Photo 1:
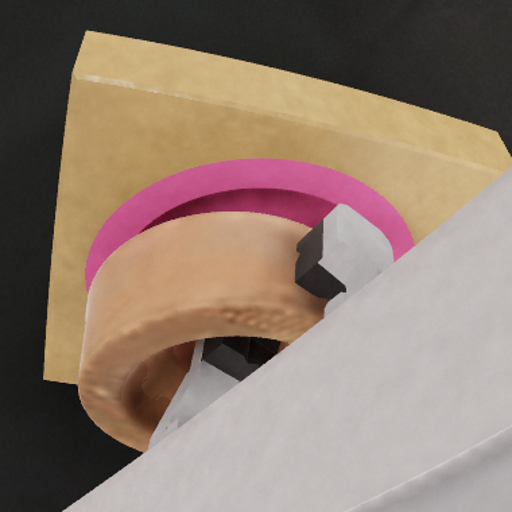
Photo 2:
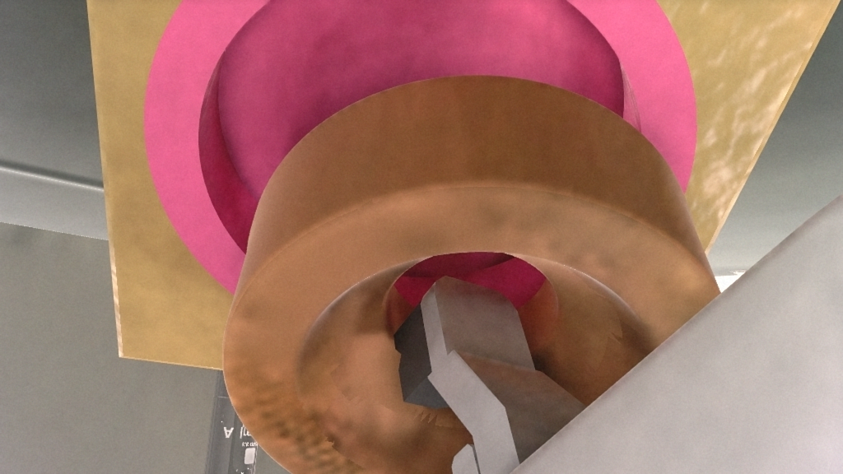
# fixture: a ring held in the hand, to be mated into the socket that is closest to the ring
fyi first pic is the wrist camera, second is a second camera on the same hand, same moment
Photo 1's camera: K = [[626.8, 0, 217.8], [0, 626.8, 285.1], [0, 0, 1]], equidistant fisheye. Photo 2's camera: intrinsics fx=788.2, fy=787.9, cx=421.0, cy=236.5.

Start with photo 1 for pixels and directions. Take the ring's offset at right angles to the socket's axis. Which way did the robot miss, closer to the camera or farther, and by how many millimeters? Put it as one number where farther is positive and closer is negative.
-10.7 mm
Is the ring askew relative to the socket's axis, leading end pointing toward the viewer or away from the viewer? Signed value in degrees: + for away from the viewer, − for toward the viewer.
1
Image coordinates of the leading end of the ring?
x=227, y=312
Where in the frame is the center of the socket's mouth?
x=252, y=290
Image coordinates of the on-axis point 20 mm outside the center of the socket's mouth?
x=256, y=342
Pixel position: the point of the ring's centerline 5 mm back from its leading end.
x=227, y=326
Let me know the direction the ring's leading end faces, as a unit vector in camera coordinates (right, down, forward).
[-0.02, -0.75, 0.66]
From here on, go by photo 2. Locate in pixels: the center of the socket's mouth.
x=419, y=172
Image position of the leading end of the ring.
x=468, y=265
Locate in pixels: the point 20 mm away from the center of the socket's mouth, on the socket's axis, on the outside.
x=417, y=235
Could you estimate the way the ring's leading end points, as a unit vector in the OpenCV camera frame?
[0.01, -0.63, 0.77]
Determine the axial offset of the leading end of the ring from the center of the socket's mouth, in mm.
16.7
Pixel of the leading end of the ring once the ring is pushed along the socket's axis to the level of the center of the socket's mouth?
x=465, y=211
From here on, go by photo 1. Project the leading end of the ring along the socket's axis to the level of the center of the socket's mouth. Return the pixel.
x=225, y=269
